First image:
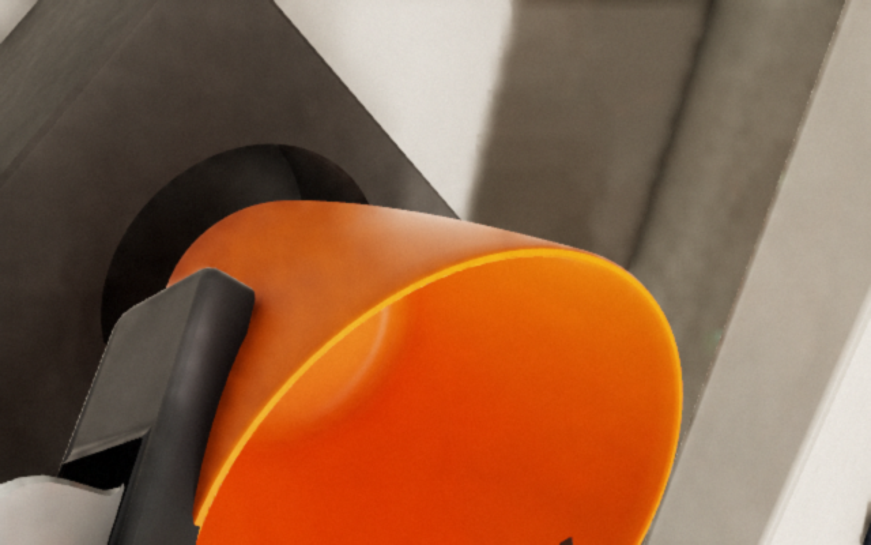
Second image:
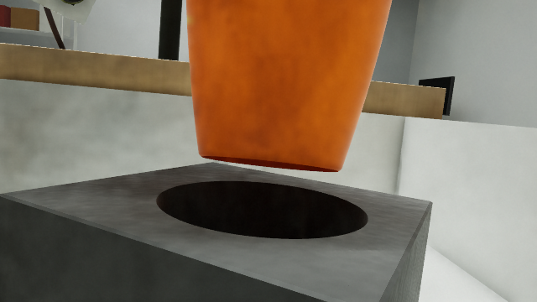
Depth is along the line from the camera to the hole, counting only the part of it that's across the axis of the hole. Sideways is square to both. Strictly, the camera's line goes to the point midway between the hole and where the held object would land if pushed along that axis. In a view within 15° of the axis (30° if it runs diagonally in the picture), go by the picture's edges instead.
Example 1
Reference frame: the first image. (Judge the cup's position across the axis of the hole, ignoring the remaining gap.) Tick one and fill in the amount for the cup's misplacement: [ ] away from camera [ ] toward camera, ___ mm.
Toward camera, 3 mm
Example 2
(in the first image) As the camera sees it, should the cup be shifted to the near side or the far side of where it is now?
the far side
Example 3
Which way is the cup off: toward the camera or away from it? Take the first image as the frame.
Toward the camera, 3 mm.
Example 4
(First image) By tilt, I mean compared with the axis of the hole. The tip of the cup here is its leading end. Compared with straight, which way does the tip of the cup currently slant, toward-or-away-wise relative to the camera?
Away from the camera
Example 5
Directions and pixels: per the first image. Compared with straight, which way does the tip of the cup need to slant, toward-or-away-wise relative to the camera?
Toward the camera
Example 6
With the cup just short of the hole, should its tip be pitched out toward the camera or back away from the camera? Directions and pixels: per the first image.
Out toward the camera
